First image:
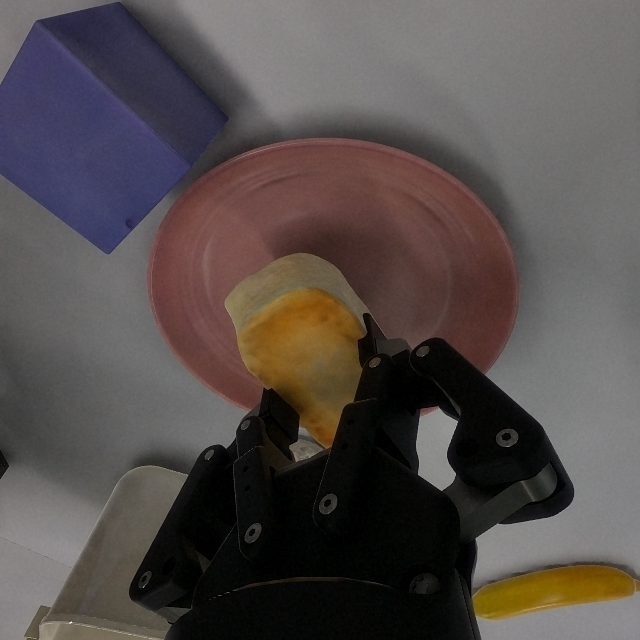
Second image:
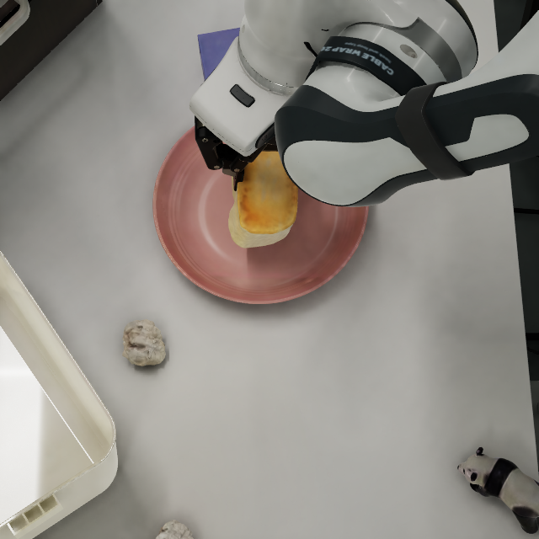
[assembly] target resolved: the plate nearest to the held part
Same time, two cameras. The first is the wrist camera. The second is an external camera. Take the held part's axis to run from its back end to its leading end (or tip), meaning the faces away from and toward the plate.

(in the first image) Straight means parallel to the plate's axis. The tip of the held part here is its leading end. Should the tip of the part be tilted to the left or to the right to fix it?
The tip should be tilted to the right.
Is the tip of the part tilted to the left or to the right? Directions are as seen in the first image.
The tip is tilted to the left.
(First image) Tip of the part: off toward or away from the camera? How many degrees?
Away, 6°
